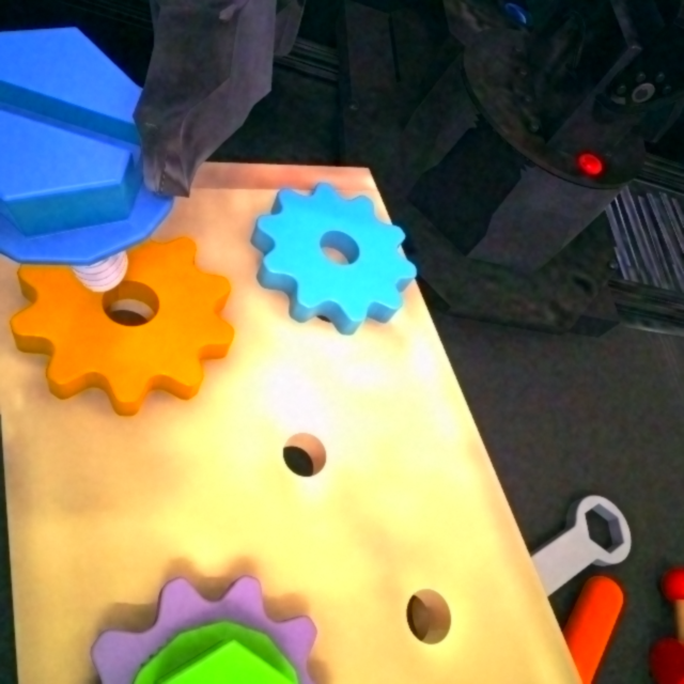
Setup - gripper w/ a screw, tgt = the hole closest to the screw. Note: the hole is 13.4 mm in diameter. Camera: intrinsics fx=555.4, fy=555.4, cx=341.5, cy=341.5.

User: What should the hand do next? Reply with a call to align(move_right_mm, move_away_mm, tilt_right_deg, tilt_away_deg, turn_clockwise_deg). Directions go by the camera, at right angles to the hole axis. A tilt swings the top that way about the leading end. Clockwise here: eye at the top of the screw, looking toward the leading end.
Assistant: align(6.7, -0.3, 6, 15, 0)
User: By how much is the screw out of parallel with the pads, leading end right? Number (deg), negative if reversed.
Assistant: 0
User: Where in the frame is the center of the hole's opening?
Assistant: (131, 302)
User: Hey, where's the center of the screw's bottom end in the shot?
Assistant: (102, 270)
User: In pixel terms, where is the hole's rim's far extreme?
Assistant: (131, 280)
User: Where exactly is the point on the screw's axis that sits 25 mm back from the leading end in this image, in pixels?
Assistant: (84, 224)
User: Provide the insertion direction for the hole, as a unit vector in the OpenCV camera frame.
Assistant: [-0.35, 0.47, 0.81]
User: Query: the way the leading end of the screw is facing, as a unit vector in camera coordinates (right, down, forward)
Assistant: [-0.27, 0.22, 0.94]
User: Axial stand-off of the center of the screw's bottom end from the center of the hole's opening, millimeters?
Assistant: 13 mm
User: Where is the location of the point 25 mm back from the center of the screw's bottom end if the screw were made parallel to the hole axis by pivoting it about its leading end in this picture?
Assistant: (101, 195)
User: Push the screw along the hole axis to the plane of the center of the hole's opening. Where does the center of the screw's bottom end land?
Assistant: (102, 299)
